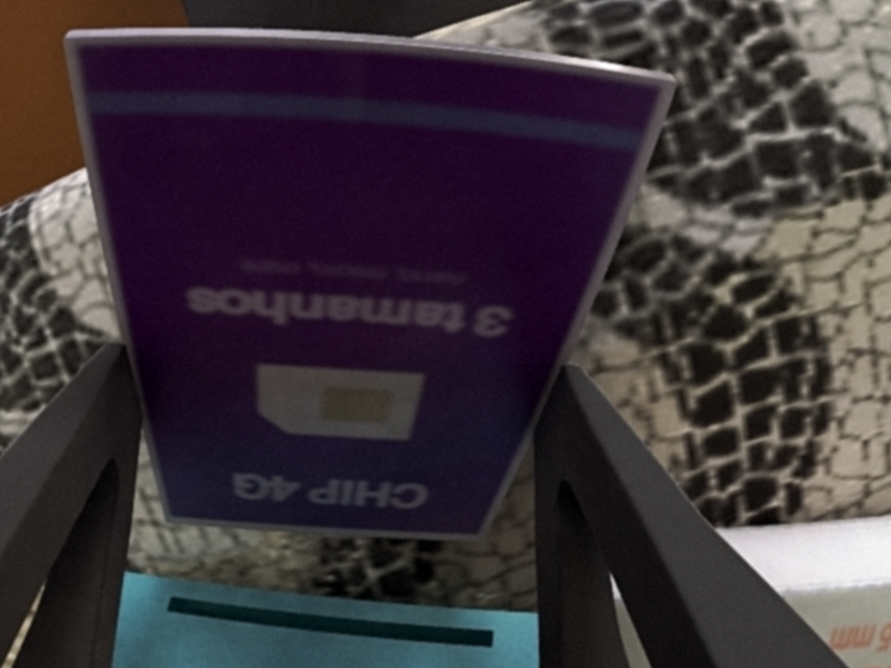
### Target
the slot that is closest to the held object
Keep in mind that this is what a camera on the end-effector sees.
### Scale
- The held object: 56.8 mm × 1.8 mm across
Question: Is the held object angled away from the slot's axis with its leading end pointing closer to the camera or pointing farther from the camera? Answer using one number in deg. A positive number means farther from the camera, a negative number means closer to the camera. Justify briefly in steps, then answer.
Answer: If it were straight, the held object would be seen about 36° from end-on
It's seen about 27° from end-on
Its tail end leans 36 - 27 = 9° closer to the camera, so its leading end points farther from the camera
=> 9
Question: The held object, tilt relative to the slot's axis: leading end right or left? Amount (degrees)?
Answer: Left, 9 degrees
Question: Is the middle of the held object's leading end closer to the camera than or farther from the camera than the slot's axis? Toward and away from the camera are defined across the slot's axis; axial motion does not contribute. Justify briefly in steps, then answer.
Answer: Leading end at [325, 529], slot at [323, 623]
Gap along the axis ≈ 6.4 mm
Pushed straight in, it lands at [329, 549]
Its miss has a component of 71.0 px farther from the camera
Scale that way ≈ 4.74 px/mm
Offset = 71.0 / 4.74 = 15.0 mm
=> Farther
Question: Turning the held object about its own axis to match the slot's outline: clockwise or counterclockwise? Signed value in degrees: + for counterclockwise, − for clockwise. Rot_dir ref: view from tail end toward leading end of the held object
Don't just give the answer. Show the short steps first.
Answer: Across its leading end, its midline runs from [167, 518] to [481, 537]
Matched to the slot, that would run from [171, 499] to [481, 557]
So it's rolled about 8° counterclockwise
=> -8
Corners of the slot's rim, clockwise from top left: [171, 596], [493, 630], [491, 647], [166, 611]
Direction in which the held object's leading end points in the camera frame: [-0.02, 0.61, 0.79]
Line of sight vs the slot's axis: 29 degrees
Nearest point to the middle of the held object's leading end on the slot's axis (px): [319, 606]
